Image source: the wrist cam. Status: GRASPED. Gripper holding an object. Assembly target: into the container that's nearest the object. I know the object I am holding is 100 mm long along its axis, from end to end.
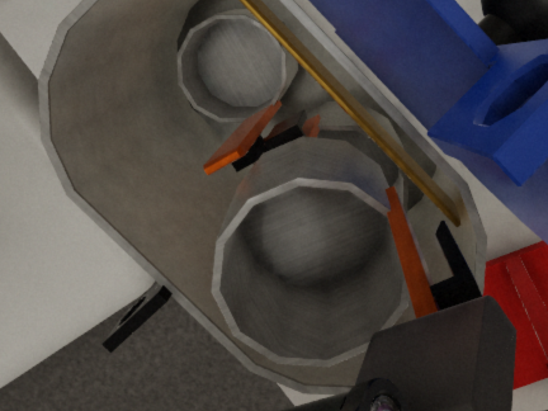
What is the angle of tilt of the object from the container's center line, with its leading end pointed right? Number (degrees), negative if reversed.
-5
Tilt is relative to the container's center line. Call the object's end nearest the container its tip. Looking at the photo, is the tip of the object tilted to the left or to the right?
To the left.
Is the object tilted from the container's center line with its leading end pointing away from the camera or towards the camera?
Away
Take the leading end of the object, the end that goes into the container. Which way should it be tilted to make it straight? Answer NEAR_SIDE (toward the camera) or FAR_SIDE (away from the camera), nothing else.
NEAR_SIDE
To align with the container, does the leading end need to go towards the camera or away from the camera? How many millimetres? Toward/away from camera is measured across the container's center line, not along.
Away, 19.5 mm
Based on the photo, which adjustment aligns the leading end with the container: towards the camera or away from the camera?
Away
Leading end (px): [315, 214]
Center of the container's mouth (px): [337, 193]
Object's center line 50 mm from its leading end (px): [312, 308]
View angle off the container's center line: 21°
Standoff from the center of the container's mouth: 69.9 mm
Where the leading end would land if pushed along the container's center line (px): [332, 146]
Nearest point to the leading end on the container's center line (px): [322, 279]
